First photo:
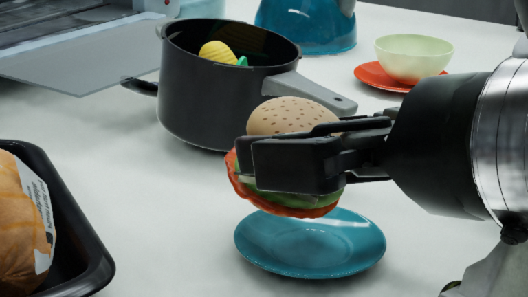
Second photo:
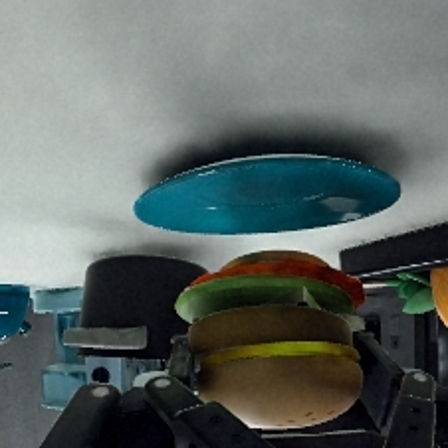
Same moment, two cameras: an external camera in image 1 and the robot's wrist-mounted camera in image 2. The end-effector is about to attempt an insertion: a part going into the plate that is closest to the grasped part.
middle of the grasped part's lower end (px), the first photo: (275, 193)
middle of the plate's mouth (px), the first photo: (310, 236)
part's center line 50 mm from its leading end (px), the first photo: (298, 133)
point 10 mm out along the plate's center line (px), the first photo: (310, 222)
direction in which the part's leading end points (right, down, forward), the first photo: [-0.28, 0.78, 0.56]
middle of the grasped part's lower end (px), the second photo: (274, 273)
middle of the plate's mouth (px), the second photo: (267, 209)
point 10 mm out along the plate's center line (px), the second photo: (269, 235)
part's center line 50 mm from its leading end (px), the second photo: (278, 386)
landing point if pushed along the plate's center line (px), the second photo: (270, 225)
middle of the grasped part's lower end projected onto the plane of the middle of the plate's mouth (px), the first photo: (274, 222)

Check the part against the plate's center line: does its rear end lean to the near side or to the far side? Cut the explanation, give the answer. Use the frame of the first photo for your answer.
near side

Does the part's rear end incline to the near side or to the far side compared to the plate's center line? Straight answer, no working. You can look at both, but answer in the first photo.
near side

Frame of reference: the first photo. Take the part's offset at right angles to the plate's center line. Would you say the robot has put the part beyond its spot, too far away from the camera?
Yes

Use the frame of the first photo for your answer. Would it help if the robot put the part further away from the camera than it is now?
No

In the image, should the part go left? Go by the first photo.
No

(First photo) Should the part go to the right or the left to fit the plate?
It should go to the right.
